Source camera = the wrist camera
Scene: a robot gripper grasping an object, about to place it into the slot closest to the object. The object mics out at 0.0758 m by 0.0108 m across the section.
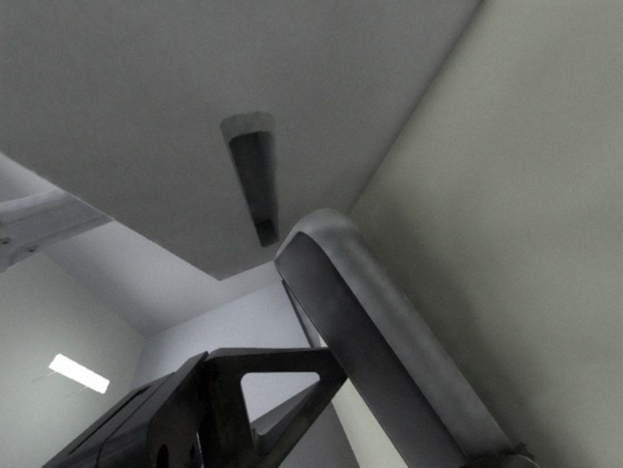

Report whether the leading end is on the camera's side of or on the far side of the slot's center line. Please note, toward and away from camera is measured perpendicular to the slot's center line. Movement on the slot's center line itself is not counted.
far side
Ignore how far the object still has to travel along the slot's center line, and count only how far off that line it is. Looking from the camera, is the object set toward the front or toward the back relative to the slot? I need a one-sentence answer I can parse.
It is set toward the back.
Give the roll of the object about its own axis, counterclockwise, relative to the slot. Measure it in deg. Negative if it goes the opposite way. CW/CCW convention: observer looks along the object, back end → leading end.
-4
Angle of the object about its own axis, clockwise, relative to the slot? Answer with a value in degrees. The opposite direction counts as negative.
4
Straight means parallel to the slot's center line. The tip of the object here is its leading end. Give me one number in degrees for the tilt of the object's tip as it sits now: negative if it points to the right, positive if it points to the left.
+11°
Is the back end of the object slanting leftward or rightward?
It slants rightward.
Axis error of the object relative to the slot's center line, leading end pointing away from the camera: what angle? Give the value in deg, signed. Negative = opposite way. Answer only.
-14
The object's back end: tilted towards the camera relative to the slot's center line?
no
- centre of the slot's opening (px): [265, 213]
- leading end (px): [288, 239]
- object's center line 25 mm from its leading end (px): [323, 290]
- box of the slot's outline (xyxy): [231, 132, 279, 247]
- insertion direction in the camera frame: [-0.42, -0.85, 0.33]
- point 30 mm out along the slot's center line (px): [291, 277]
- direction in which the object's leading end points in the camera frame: [-0.57, -0.82, 0.07]
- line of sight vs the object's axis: 84°
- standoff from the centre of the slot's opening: 15 mm
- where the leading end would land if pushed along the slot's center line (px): [275, 210]
